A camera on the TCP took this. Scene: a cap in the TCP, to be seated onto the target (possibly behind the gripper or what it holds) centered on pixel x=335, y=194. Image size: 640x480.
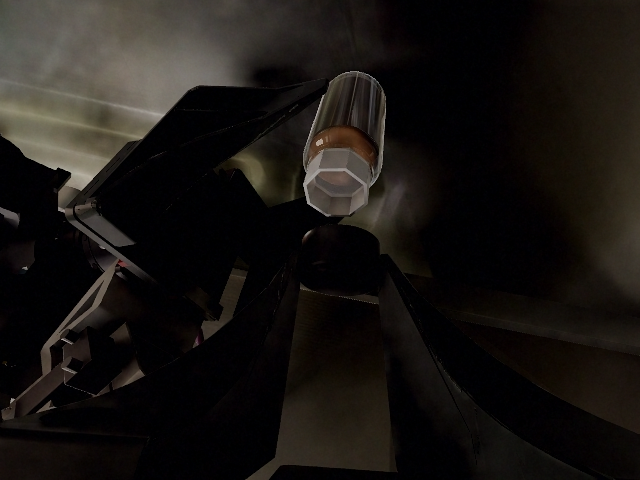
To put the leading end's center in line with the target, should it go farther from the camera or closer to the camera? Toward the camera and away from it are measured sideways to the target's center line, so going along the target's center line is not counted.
Closer
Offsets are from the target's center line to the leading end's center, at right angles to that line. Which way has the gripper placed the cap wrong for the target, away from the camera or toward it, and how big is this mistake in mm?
Away from the camera, 16.6 mm.
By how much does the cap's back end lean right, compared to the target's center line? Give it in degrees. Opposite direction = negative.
4
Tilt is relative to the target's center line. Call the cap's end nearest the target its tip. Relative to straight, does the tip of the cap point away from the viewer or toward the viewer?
toward
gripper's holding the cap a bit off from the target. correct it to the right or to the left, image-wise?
to the left
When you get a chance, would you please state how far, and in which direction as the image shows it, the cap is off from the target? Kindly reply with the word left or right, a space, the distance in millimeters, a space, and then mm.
right 6.5 mm
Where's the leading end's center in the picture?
(340, 245)
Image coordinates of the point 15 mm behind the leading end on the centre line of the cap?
(338, 274)
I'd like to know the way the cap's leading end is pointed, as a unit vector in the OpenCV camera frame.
[0.10, -0.86, 0.51]
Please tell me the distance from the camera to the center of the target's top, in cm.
14.8 cm
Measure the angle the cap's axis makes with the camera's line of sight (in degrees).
60°
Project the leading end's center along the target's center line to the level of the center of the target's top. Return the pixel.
(344, 221)
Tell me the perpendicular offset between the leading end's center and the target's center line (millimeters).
17.8 mm
